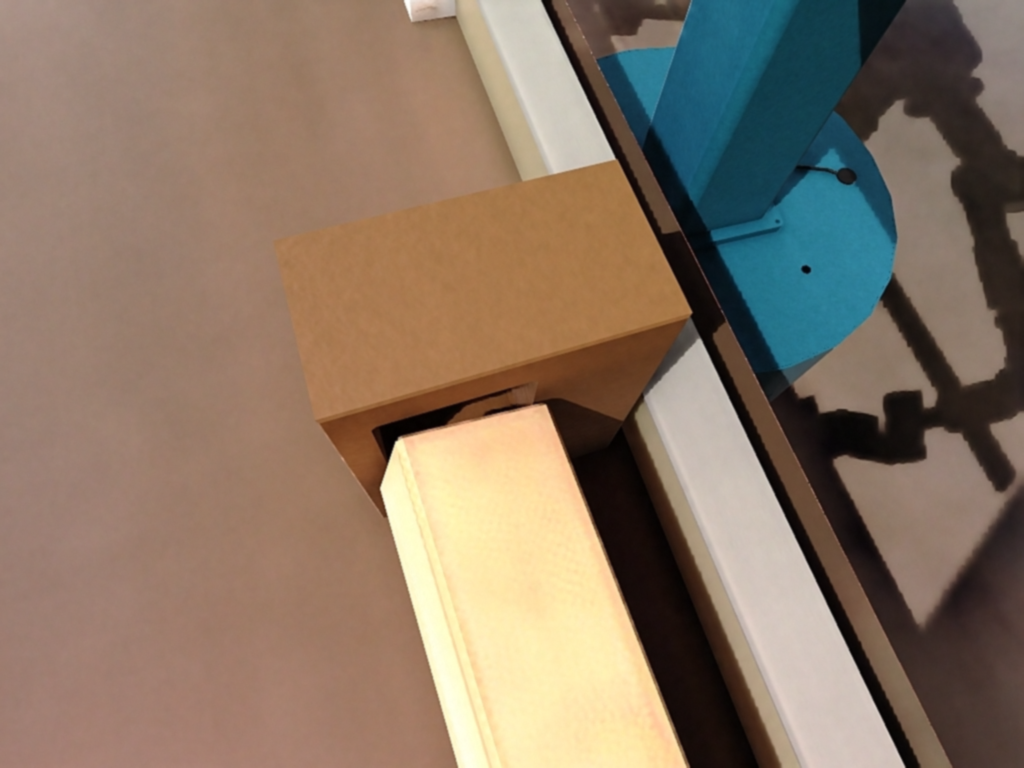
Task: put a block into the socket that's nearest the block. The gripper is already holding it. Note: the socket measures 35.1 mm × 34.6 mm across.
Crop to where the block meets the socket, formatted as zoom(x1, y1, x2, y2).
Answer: zoom(190, 218, 740, 768)
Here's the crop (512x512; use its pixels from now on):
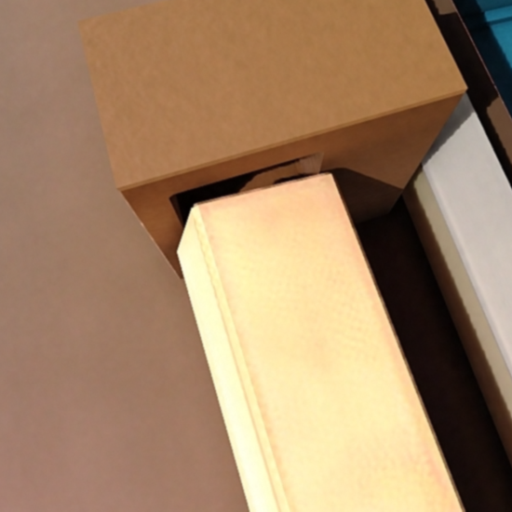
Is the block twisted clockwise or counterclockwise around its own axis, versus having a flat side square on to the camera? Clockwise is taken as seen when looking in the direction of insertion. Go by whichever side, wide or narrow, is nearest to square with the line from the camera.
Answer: clockwise
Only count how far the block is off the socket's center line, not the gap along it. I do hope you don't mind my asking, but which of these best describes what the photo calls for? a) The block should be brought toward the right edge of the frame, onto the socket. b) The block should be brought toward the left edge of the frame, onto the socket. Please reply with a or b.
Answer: a
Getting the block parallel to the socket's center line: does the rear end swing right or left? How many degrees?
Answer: left, 1°
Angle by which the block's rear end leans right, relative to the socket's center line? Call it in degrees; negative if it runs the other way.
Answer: 1
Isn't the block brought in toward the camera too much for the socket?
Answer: No
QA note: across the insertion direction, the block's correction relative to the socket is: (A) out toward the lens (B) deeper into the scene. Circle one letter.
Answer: A
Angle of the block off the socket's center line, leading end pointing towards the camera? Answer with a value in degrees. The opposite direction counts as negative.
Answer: 1
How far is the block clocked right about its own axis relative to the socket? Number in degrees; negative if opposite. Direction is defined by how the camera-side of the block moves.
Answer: 13
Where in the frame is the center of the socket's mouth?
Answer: [250, 198]
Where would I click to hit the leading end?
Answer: [250, 212]
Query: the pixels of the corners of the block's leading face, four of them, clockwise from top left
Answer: [191, 202], [334, 169], [295, 218], [175, 250]
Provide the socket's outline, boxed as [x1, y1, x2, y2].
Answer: [167, 150, 324, 238]
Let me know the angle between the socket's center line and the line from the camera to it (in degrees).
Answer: 72°
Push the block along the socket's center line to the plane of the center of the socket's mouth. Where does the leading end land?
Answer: [247, 202]
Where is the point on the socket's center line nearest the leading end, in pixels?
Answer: [253, 208]
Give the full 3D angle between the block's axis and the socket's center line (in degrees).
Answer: 1°
